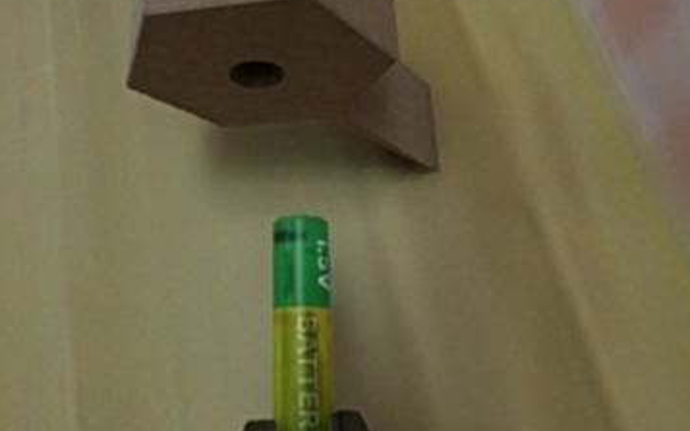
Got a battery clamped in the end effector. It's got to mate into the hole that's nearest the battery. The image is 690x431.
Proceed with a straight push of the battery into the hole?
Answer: Not yet. Move the battery 8.0 mm to the left and 1.7 mm nearer to the camera. Then push it straight in.
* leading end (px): (300, 221)
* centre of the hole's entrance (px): (256, 75)
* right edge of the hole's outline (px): (285, 74)
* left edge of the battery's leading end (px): (272, 221)
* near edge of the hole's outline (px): (255, 60)
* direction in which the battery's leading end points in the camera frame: [0.00, -0.94, 0.34]
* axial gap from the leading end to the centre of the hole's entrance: 29.8 mm
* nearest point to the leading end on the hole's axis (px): (256, 219)
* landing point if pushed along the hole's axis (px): (296, 78)
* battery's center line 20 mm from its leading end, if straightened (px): (302, 333)
